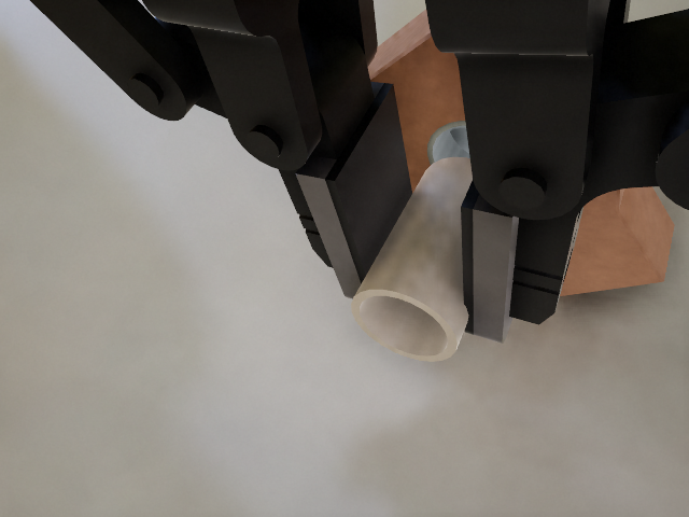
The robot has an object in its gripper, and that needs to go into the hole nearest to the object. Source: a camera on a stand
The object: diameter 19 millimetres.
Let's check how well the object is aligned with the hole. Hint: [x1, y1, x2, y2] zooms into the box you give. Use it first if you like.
[310, 30, 670, 390]
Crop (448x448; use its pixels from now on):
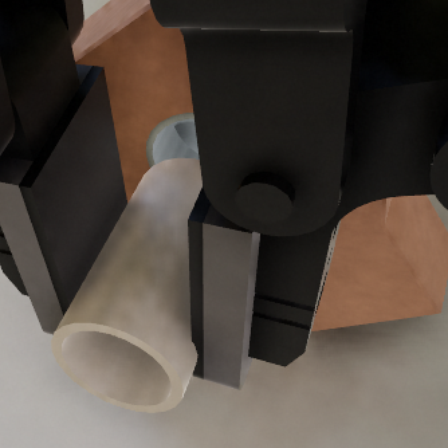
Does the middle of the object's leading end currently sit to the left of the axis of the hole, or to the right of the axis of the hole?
right
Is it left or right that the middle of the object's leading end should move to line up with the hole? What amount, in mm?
left, 1.0 mm
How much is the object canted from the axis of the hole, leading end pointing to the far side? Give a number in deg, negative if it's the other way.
5
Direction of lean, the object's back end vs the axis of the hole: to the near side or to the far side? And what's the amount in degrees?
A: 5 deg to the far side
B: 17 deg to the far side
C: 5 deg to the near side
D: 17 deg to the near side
C
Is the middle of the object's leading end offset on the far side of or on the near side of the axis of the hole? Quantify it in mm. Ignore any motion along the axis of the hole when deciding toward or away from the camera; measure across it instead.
near side, 6.0 mm
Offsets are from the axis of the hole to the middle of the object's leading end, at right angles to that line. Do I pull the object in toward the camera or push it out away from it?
Push it out away from the camera, 6.0 mm.
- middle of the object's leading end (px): (194, 205)
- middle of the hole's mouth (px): (206, 163)
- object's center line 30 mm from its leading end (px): (125, 347)
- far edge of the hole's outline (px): (191, 198)
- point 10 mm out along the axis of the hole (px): (188, 203)
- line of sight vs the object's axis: 45 deg
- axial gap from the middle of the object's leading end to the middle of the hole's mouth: 14.9 mm
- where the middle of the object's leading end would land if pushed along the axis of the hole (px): (221, 143)
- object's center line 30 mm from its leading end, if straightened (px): (127, 357)
